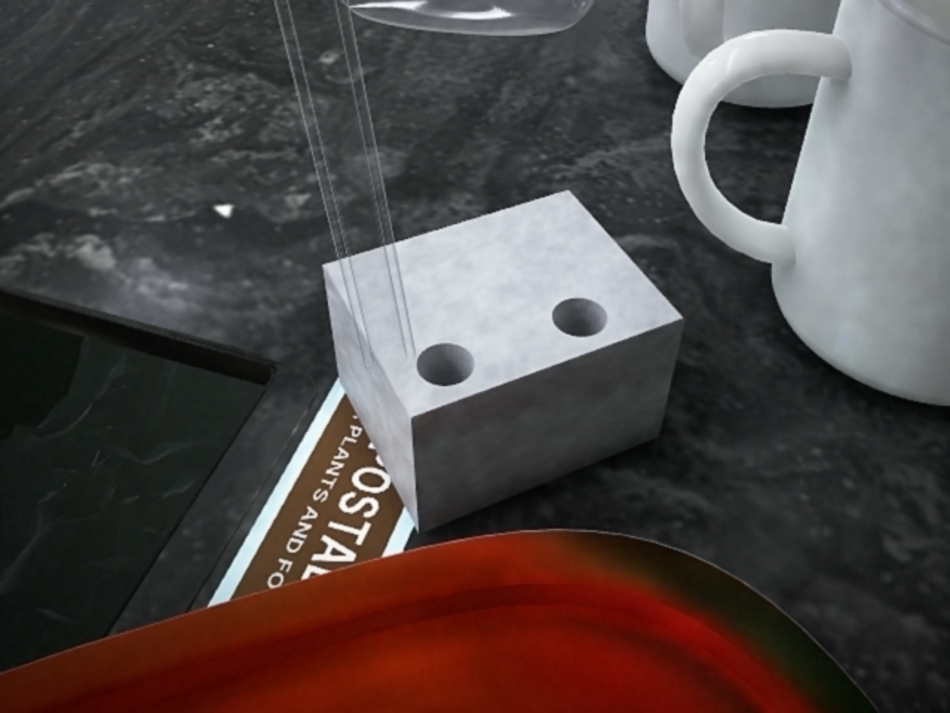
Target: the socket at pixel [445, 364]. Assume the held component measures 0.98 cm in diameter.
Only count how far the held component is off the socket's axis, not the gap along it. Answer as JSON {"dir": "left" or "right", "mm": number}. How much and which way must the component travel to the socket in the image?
{"dir": "right", "mm": 10}
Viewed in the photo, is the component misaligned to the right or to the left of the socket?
Left
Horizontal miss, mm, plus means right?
-10 mm
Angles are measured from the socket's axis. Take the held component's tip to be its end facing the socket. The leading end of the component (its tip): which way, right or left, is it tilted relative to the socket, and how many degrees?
Right, 5°
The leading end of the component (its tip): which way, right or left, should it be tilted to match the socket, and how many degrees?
Left, 5°
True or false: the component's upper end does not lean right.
true
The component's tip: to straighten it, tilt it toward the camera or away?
Away, by 2°.
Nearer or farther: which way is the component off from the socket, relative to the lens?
Nearer
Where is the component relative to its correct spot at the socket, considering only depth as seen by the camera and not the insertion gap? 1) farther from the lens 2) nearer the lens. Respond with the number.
2
